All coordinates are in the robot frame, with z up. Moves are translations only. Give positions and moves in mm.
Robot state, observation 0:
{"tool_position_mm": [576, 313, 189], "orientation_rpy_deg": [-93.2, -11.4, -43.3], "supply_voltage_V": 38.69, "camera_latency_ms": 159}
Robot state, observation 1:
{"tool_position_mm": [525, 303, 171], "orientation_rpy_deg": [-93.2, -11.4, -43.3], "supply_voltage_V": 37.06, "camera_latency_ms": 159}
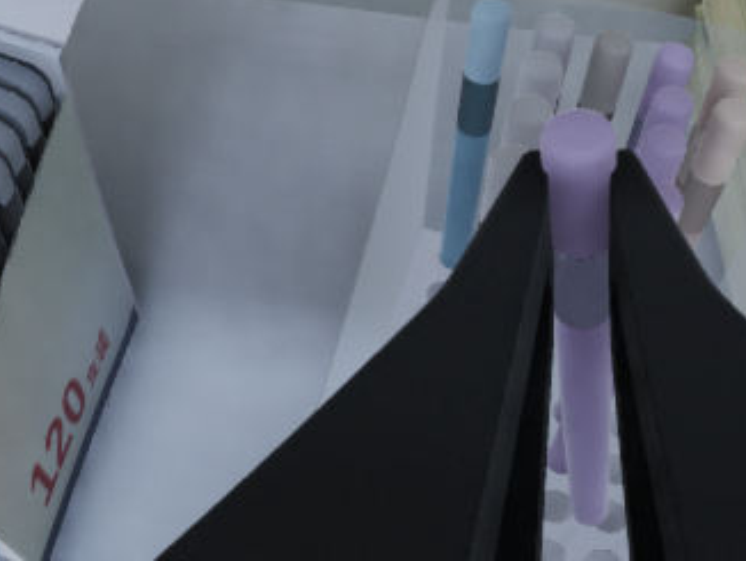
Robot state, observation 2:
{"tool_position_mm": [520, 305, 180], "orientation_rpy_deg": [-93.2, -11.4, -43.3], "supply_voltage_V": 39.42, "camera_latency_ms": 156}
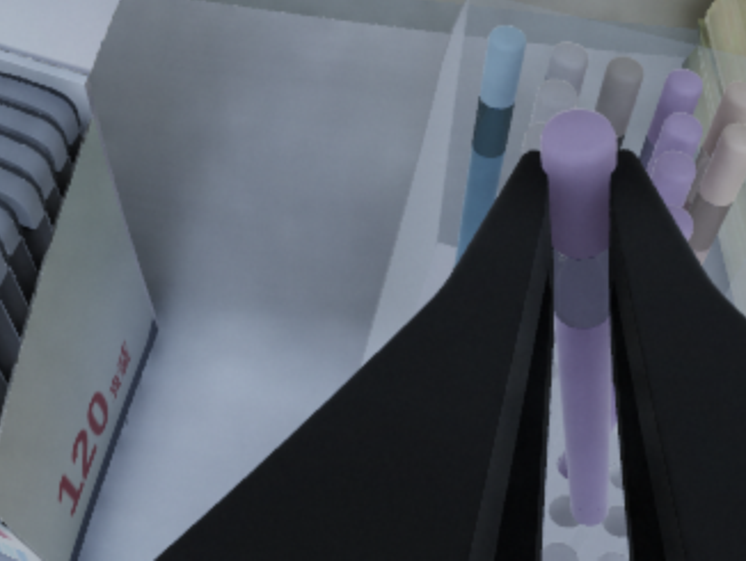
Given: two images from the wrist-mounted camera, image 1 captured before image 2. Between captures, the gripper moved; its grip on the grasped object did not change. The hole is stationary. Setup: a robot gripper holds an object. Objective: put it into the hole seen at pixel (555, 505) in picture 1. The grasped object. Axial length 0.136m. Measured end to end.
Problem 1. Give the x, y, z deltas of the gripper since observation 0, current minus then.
[-56, -8, -9]
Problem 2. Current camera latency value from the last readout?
156 ms
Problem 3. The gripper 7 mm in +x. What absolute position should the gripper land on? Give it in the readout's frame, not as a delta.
[527, 305, 180]
